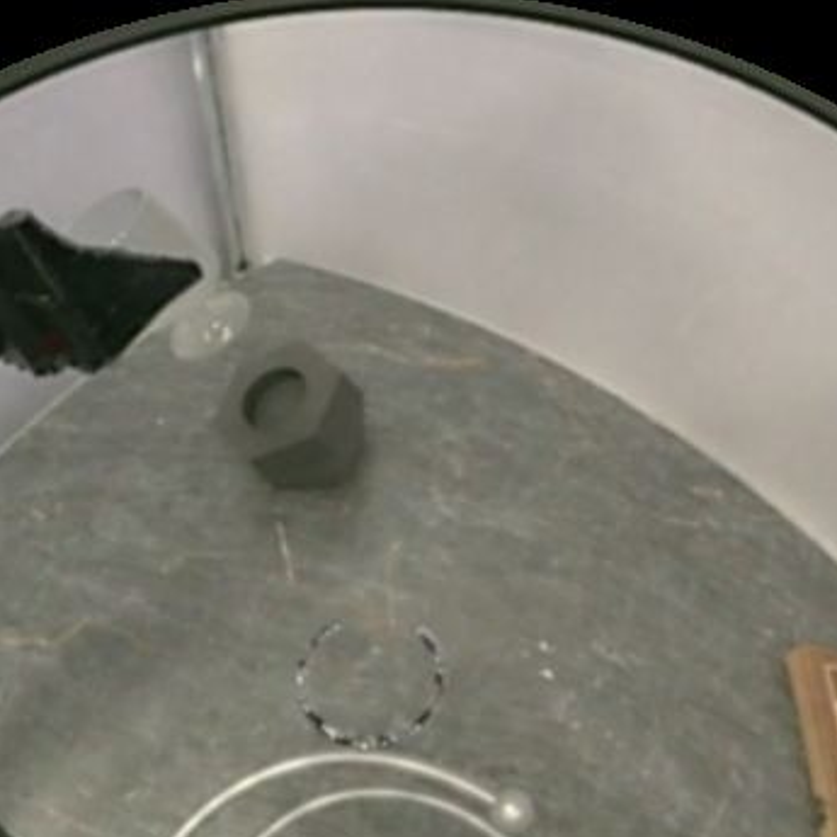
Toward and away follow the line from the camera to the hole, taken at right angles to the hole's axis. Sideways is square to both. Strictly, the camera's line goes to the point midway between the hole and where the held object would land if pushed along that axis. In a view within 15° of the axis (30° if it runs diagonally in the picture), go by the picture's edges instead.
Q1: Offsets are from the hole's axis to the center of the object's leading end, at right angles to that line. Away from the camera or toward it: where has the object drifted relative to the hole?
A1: Toward it
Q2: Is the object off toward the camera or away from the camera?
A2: toward the camera
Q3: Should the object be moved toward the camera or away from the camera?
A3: away from the camera
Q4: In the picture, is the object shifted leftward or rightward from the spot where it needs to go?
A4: It's shifted rightward.
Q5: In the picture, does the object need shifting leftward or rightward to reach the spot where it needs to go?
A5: It needs shifting leftward.
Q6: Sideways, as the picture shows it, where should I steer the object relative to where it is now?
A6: Further left
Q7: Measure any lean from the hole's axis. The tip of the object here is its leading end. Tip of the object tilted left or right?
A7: Left
